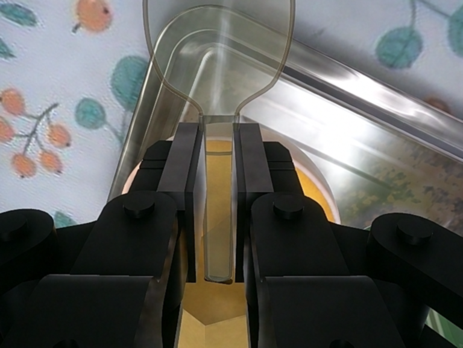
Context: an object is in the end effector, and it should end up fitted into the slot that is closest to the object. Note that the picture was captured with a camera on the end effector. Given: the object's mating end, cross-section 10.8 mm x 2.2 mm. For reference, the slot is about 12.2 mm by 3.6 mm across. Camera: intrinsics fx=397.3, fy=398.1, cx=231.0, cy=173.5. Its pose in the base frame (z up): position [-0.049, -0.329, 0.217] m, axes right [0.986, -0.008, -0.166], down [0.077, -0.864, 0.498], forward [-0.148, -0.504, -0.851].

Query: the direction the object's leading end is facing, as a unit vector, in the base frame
[-0.09, -0.95, -0.30]

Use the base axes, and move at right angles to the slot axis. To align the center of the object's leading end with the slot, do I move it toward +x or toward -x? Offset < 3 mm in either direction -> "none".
none

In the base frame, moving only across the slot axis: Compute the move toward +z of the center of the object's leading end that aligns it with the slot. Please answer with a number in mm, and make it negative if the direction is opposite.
-7

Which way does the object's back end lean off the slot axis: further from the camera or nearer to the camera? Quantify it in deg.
Nearer, 18 degrees

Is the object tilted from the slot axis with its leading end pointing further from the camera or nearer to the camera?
Further

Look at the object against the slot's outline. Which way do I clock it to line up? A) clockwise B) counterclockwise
A

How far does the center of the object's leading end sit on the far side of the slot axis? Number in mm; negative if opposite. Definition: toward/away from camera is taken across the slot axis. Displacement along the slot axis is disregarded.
-7
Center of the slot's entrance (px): (218, 279)
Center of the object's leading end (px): (218, 280)
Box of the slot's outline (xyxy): [204, 275, 232, 284]
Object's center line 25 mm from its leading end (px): (218, 247)
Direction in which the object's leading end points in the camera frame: [-0.03, 0.66, 0.75]
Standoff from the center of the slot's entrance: 6 mm
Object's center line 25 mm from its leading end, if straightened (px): (219, 231)
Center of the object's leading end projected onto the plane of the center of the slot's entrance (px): (218, 292)
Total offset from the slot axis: 7 mm
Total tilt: 18 degrees
